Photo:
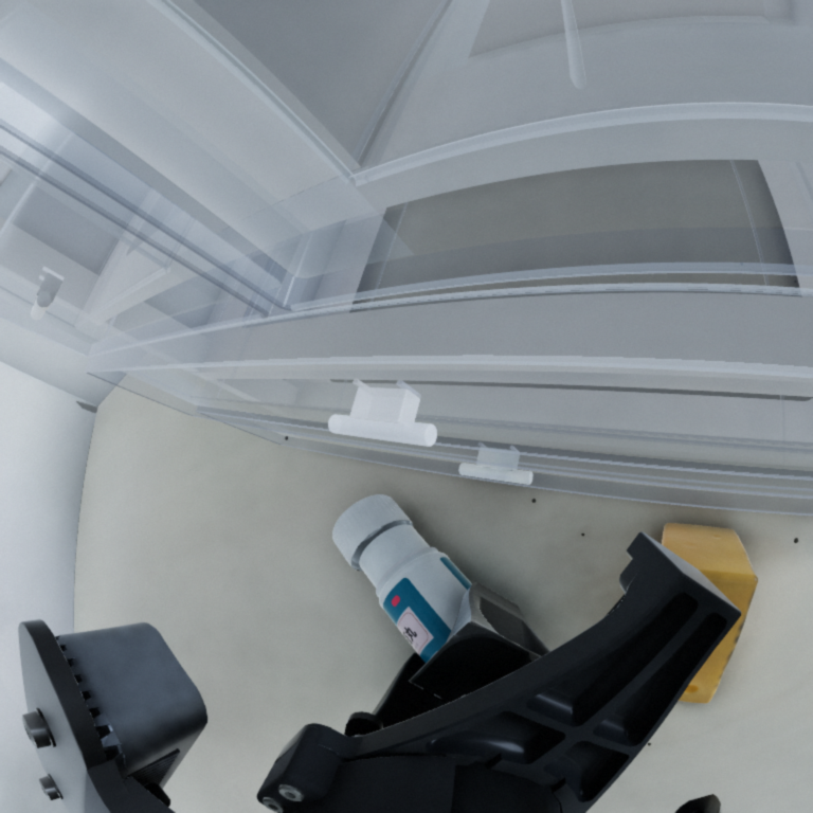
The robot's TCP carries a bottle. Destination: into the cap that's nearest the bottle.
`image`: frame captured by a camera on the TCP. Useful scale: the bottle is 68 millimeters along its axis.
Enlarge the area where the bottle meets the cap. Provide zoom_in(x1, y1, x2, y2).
zoom_in(330, 480, 500, 650)
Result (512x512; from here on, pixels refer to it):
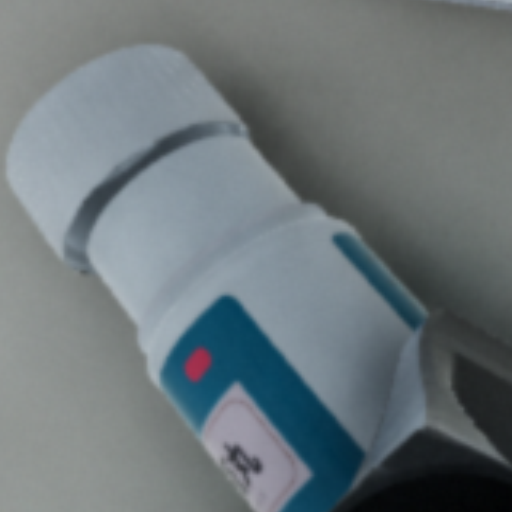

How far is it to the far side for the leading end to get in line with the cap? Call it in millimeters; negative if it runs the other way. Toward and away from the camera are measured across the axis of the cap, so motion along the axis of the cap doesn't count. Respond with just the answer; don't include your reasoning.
1.4

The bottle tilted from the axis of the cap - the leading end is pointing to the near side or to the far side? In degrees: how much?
0.6° to the far side
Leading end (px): (173, 206)
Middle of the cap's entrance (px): (159, 200)
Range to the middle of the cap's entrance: 19.8 cm
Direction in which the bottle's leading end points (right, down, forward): [-0.57, -0.52, 0.63]
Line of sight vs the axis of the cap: 63.7°
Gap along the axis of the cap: 2.9 mm
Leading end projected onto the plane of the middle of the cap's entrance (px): (163, 193)
